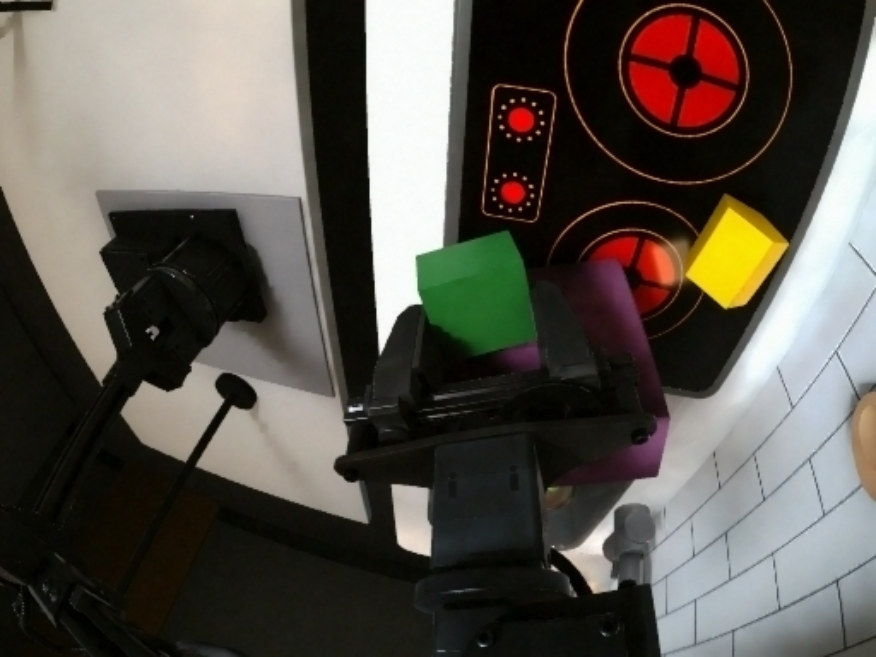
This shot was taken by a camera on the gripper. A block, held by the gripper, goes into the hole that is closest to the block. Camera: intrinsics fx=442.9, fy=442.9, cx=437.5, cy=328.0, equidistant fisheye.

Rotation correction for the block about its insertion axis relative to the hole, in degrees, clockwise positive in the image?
+12
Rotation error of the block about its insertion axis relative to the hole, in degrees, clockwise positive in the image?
-12
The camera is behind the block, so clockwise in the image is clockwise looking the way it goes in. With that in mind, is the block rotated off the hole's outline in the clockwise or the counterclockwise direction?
It's rotated off in the counterclockwise direction.
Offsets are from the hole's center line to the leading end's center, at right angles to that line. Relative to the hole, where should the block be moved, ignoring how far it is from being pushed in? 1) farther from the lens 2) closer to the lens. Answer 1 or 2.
2
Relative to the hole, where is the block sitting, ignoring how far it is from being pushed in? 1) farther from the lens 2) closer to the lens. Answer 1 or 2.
1
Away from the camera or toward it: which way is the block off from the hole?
away
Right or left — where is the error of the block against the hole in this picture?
Left
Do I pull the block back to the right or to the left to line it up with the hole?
right
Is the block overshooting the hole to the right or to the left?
left
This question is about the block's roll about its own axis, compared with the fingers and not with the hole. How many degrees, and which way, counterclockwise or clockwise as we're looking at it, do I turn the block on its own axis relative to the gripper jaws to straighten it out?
7 degrees clockwise
